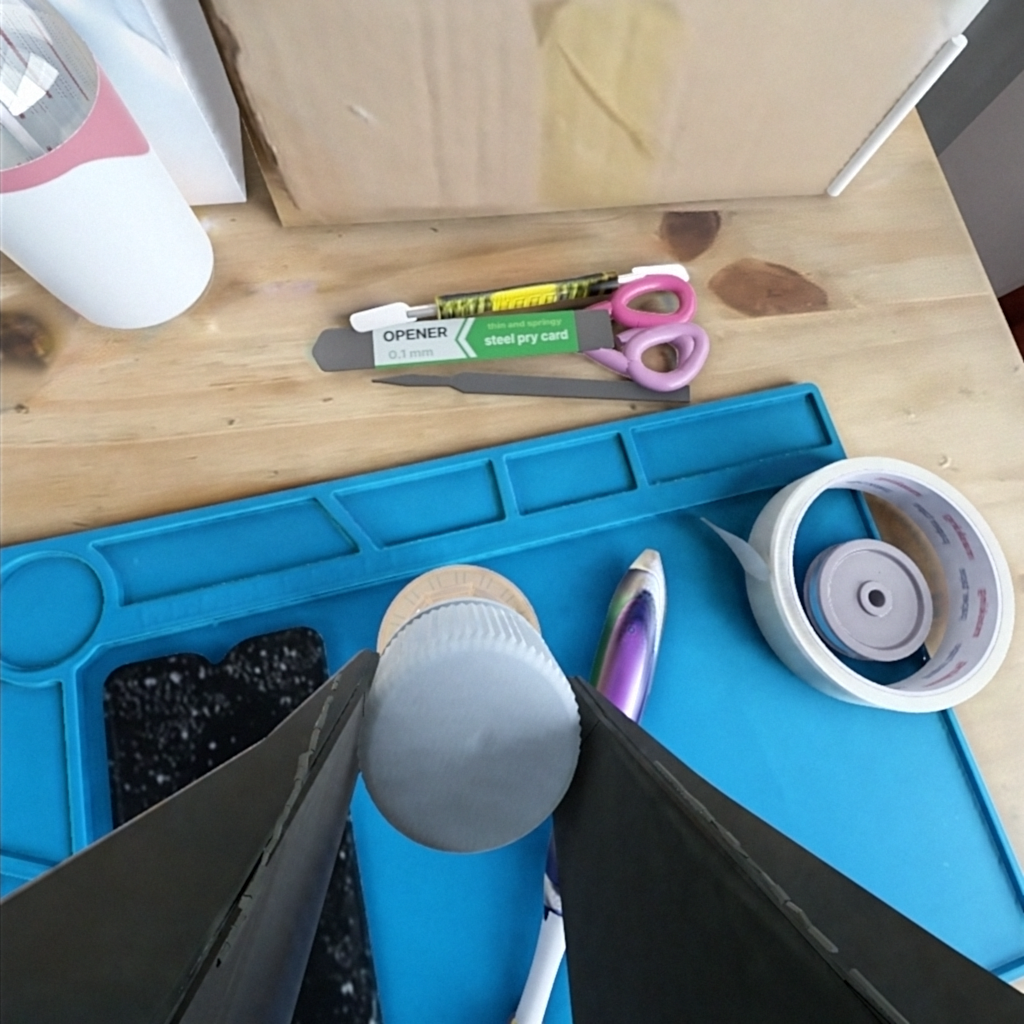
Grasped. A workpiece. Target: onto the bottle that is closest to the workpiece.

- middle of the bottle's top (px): (460, 648)
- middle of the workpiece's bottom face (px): (465, 684)
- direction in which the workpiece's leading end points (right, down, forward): [-0.13, -0.05, 0.99]
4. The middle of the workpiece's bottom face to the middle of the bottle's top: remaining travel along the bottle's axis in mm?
Can't tell exactly when looking along the axis: about 3 to 14 mm. A look from the side would help.
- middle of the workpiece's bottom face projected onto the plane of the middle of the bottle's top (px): (464, 680)
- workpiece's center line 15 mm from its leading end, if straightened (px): (466, 692)
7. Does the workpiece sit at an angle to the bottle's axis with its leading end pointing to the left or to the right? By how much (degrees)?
2 degrees left
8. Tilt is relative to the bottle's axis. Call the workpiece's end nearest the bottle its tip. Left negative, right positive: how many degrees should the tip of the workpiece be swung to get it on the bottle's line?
2°
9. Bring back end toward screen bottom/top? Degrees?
Toward screen top, 16°
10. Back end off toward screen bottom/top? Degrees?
Toward screen bottom, 16°
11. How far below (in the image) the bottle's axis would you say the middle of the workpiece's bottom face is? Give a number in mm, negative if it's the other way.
6.1
